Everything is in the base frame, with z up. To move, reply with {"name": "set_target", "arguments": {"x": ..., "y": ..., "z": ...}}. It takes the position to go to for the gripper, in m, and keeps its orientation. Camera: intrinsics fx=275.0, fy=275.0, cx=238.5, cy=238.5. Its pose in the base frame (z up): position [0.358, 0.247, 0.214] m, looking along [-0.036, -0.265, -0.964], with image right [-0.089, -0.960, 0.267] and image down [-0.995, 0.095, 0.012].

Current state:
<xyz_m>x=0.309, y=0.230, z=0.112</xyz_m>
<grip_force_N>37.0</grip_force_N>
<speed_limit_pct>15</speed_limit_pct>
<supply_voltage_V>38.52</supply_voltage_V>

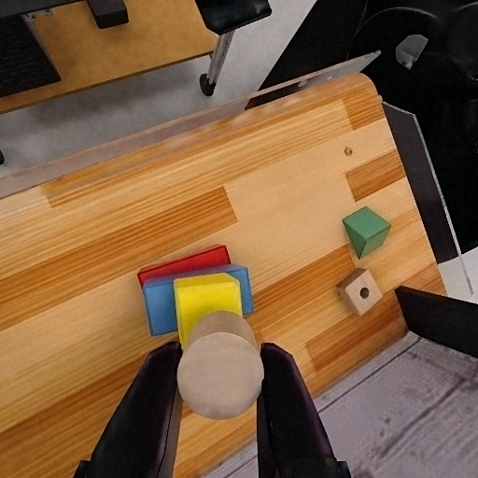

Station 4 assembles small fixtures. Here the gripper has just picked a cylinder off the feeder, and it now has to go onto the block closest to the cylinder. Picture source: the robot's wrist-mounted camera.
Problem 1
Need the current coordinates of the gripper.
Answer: x=0.309, y=0.230, z=0.112
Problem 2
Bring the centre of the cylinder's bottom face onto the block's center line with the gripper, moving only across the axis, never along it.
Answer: {"name": "set_target", "arguments": {"x": 0.318, "y": 0.232, "z": 0.112}}
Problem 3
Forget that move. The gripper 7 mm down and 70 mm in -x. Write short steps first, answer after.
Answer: Now at x=0.309, y=0.230, z=0.112
Move by x=-0.070, y=0.000, z=-0.007
x: 0.309 - 0.070 = 0.239
y: 0.230 + 0.000 = 0.230
z: 0.112 - 0.007 = 0.105
Answer: {"name": "set_target", "arguments": {"x": 0.239, "y": 0.230, "z": 0.105}}
